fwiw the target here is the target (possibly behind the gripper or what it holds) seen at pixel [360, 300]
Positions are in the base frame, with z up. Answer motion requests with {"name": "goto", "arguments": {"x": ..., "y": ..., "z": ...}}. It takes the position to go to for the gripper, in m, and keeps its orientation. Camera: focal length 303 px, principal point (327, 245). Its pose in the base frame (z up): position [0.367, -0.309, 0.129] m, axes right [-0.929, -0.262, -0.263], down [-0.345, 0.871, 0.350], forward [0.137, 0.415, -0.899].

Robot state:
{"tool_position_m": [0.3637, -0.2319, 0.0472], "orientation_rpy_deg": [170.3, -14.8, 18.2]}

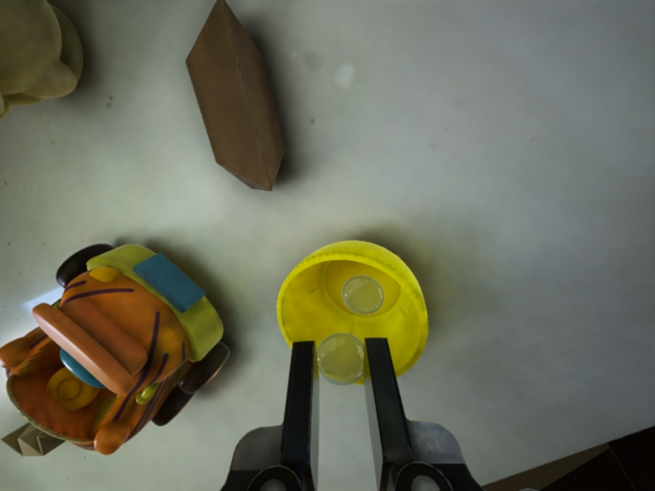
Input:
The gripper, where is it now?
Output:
[0.3637, -0.2319, 0.0472]

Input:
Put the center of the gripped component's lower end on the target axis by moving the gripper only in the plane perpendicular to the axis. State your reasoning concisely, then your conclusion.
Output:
Now at [0.3637, -0.2319, 0.0472]
Move by [-0.0004, -0.0037, 0.0000]
x: 0.3637 - 0.0004 = 0.3633
y: -0.2319 - 0.0037 = -0.2356
z: 0.0472 + 0.0000 = 0.0472
Answer: {"name": "goto", "arguments": {"x": 0.3633, "y": -0.2356, "z": 0.0472}}
